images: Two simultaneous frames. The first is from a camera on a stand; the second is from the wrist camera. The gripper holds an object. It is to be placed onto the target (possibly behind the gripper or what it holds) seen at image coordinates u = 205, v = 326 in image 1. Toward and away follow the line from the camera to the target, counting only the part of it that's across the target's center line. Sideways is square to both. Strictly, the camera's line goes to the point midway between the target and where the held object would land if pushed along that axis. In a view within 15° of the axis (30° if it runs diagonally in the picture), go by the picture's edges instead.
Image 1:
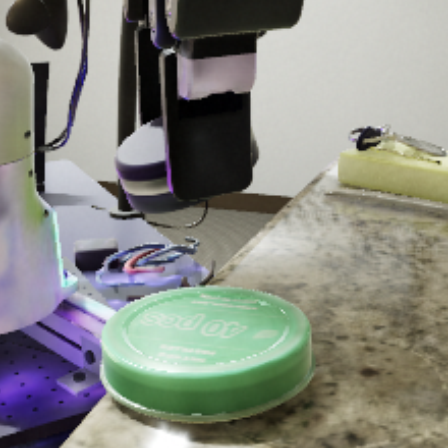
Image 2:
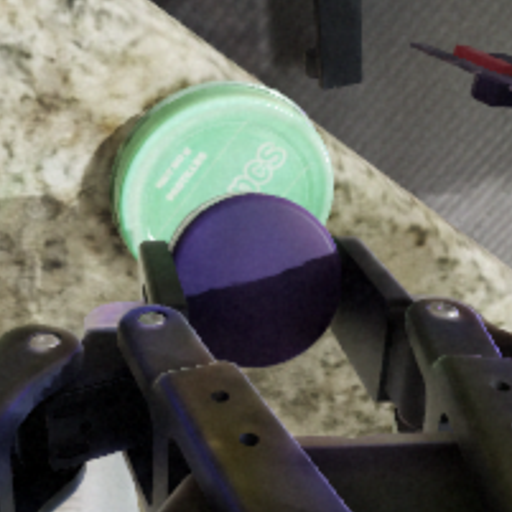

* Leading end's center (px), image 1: [194, 175]
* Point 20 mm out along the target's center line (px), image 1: [203, 267]
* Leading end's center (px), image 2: [244, 272]
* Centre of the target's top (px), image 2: [228, 203]
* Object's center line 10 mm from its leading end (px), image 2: [252, 279]
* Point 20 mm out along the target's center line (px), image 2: [246, 231]
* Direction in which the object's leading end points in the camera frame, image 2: [-0.05, -0.06, 1.00]
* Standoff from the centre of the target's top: 51.6 mm
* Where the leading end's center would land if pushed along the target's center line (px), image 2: [197, 188]
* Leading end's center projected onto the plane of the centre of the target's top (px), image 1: [197, 342]
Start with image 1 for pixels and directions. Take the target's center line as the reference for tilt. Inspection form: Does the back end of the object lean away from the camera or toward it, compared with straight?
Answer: The back end leans 11.0° toward the camera.
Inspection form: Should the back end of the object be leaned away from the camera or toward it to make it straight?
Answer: The back end should be leaned 11.0° away from the camera.
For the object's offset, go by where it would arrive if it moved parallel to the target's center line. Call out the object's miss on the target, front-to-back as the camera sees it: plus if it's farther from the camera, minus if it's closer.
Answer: -11.1 mm
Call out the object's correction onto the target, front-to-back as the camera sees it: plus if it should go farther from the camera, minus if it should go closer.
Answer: +11.1 mm
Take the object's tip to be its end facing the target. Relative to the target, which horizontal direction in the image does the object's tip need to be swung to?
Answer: Left
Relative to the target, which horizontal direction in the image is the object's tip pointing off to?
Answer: Right
